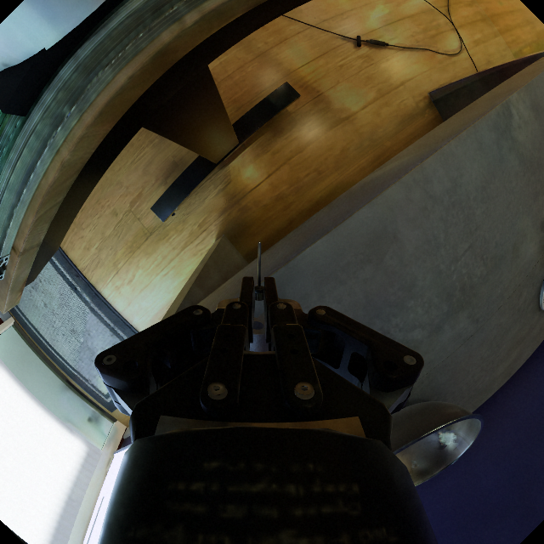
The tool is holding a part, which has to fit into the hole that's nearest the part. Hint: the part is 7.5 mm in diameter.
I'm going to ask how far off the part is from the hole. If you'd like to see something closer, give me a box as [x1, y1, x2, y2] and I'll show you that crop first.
[210, 220, 330, 340]
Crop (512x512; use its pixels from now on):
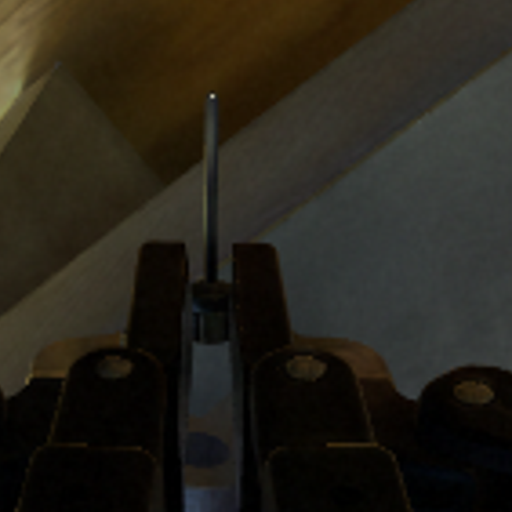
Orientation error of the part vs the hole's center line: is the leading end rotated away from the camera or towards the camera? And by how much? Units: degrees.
2° away
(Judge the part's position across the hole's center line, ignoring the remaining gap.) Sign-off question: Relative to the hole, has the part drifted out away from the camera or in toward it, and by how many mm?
In toward the camera, 3 mm
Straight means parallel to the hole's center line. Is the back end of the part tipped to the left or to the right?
left
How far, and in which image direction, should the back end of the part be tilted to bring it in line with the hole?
7° to the right
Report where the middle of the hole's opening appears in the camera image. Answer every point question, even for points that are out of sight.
x=197, y=449
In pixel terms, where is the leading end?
x=210, y=335
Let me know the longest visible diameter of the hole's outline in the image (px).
67
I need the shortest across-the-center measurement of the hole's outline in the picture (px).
34
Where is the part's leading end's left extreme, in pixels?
x=185, y=334
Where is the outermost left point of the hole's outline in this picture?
x=164, y=444
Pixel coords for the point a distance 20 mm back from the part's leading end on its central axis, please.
x=211, y=213
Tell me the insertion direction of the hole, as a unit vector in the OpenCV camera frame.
[-0.14, 0.94, 0.32]
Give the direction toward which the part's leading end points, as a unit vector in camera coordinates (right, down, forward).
[-0.03, 0.94, 0.35]
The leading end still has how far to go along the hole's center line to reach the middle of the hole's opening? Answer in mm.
22 mm
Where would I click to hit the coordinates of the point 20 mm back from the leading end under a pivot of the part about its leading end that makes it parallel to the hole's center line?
x=226, y=213
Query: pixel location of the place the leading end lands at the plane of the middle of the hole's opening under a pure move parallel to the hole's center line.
x=193, y=458
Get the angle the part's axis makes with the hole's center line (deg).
7
